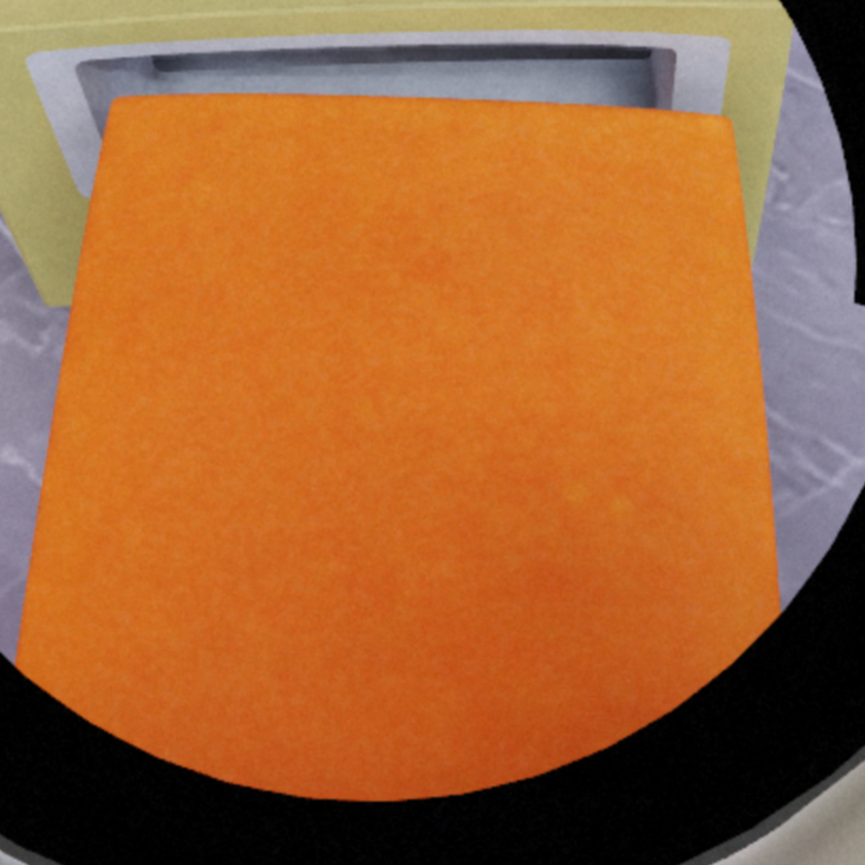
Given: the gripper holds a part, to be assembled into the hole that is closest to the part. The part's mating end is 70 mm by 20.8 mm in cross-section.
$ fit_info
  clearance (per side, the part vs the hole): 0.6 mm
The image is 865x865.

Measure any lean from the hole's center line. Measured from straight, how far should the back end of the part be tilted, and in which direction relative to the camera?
8°, toward the camera
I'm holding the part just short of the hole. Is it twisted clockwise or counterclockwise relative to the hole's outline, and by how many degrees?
Clockwise, 6 degrees.
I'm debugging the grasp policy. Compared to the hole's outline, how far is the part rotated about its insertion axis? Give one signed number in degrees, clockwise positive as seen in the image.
6°
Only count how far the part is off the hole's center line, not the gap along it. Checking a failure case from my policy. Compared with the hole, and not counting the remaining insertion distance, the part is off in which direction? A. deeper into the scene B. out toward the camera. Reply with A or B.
B
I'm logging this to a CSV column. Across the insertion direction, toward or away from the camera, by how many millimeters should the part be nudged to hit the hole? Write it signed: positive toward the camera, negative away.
-1
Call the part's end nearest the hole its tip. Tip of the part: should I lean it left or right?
Right.
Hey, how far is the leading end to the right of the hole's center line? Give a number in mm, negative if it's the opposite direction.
+6
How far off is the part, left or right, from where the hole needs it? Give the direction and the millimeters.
6 mm right
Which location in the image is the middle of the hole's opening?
[374, 116]
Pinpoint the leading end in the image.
[421, 146]
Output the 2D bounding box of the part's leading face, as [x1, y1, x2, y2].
[114, 83, 732, 210]
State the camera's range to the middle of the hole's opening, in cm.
14.9 cm
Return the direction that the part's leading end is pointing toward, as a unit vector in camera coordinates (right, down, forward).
[0.03, -0.87, 0.49]
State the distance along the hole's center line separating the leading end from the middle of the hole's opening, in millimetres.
5 mm
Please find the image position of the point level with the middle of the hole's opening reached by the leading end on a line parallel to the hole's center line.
[424, 117]
